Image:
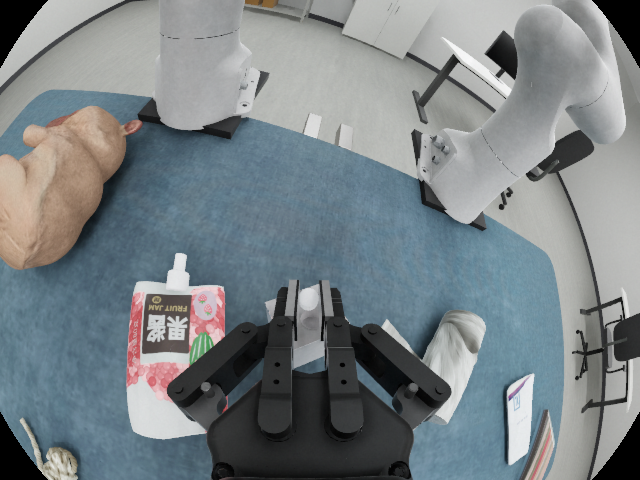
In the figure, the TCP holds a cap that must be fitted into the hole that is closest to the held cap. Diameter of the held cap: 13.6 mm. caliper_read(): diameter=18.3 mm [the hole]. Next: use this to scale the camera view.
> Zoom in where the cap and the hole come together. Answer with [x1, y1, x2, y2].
[260, 250, 360, 350]
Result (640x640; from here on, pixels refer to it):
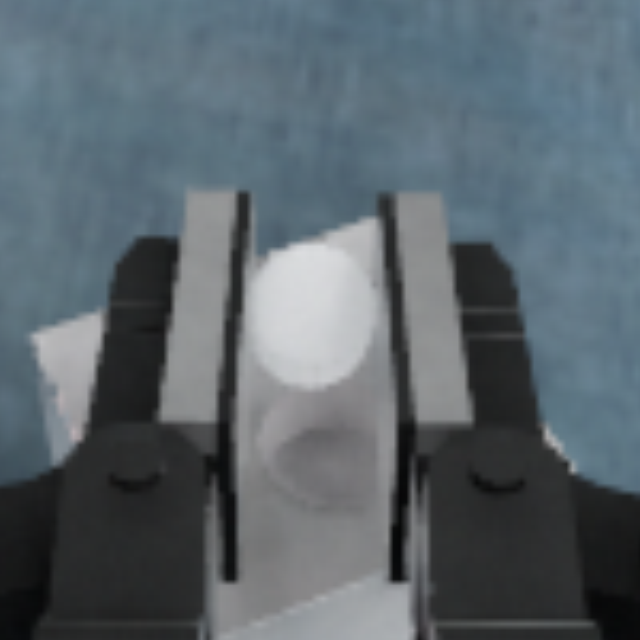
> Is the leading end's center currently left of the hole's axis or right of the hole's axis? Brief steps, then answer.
Leading end at (309, 331), hole at (336, 441)
Gap along the axis ≈ 13.0 mm
Pushed straight in, it lands at (308, 393)
Its miss has a component of 30.1 px left
Scale that way ≈ 8.25 px/mm
Offset = 30.1 / 8.25 = 3.6 mm
So: left
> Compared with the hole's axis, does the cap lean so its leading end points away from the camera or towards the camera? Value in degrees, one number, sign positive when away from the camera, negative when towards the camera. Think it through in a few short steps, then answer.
If it were straight, the cap would be seen about 36° from end-on
It's seen about 10° from end-on
Its tail end leans 36 - 10 = 26° towards the camera, so its leading end points away from the camera
So: 26
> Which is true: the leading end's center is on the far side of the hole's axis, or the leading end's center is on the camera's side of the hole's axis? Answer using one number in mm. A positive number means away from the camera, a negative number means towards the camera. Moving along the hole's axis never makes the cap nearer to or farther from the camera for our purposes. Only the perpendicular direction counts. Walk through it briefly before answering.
Leading end at (309, 331), hole at (336, 441)
Gap along the axis ≈ 13.0 mm
Pushed straight in, it lands at (308, 393)
Its miss has a component of 45.9 px away from the camera
Scale that way ≈ 6.8 px/mm
Offset = 45.9 / 6.8 = 6.8 mm
So: 6.8
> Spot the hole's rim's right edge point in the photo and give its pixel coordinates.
(413, 443)
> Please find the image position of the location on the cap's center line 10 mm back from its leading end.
(311, 317)
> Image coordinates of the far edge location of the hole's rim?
(338, 378)
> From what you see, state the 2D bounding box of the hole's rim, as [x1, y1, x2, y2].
[259, 379, 412, 506]
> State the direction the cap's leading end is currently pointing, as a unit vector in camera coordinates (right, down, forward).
[-0.06, 0.40, 0.91]
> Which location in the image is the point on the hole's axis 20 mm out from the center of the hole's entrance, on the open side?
(341, 345)
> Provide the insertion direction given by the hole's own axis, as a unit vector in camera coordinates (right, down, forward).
[-0.05, 0.77, 0.64]
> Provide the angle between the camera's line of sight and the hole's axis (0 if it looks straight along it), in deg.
32
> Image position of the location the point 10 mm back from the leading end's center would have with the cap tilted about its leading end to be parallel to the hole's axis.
(311, 279)
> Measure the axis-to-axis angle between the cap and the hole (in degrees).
27
